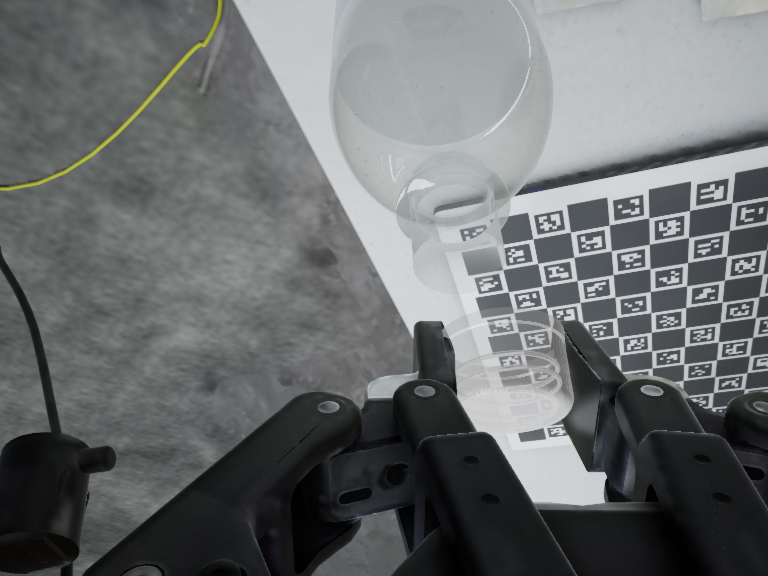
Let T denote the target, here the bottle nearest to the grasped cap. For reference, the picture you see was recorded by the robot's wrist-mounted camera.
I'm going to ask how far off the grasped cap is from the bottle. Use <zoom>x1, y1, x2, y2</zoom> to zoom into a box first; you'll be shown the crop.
<zoom>270, 150, 690, 570</zoom>
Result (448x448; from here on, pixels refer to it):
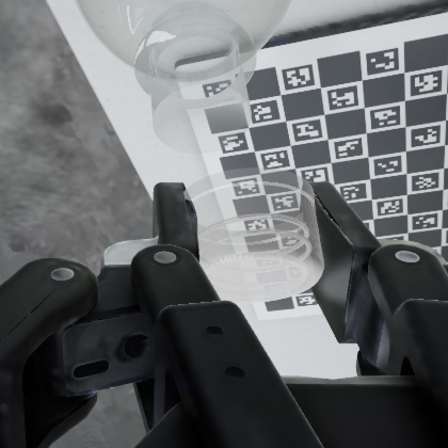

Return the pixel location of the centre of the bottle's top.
x=195, y=68

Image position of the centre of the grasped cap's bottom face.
x=245, y=201

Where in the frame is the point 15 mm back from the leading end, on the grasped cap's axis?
x=252, y=261

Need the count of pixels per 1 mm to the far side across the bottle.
3.0

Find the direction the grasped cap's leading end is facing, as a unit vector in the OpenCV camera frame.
[0.00, -0.85, 0.53]

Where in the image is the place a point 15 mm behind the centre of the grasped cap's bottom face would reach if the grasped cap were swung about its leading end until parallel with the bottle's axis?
x=254, y=255

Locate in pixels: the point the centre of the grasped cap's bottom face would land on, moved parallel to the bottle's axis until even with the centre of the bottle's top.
x=229, y=100

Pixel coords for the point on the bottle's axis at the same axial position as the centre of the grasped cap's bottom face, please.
x=207, y=170

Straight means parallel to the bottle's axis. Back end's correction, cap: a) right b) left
a

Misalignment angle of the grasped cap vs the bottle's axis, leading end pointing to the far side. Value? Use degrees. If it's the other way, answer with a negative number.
-10

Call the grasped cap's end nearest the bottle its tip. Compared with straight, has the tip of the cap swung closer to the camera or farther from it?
closer

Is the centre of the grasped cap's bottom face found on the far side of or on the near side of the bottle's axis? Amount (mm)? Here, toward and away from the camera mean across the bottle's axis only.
far side, 12.8 mm

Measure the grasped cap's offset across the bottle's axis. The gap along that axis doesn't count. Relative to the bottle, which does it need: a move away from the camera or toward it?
toward
